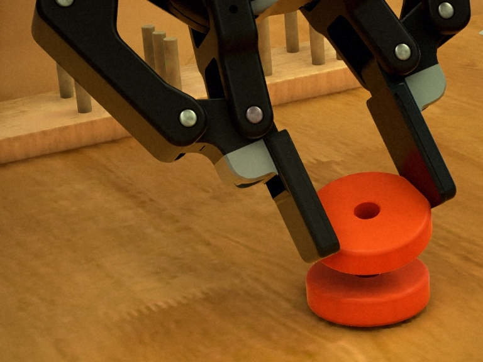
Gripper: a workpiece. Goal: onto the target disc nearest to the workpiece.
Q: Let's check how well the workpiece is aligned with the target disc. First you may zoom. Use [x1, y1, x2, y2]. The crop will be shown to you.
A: [263, 120, 483, 340]
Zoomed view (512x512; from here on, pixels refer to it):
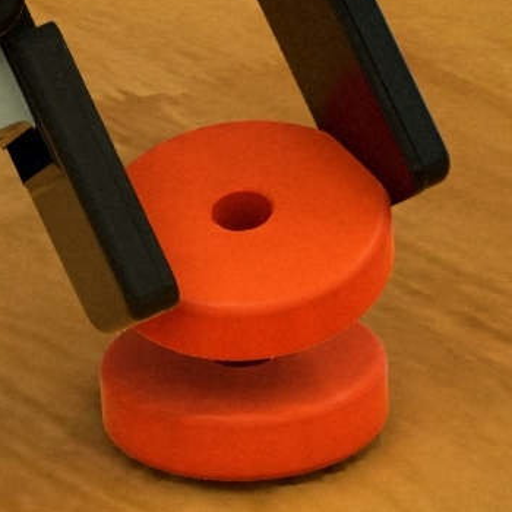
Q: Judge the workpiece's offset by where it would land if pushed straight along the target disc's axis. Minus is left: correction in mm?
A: -1.3 mm
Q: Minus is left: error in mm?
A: 1.3 mm
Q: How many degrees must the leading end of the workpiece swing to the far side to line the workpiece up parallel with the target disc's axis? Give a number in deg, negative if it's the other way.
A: -18
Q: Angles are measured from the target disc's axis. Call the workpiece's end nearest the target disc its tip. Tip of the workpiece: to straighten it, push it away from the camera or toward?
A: Toward
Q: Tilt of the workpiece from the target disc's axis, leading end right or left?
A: right
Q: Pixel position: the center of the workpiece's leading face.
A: (248, 264)
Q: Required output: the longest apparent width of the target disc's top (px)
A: 286
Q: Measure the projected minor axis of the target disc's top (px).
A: 122
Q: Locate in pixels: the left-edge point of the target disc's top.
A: (98, 358)
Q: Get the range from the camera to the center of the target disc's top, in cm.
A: 40.1 cm
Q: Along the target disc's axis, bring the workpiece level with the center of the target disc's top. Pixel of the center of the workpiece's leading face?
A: (252, 357)
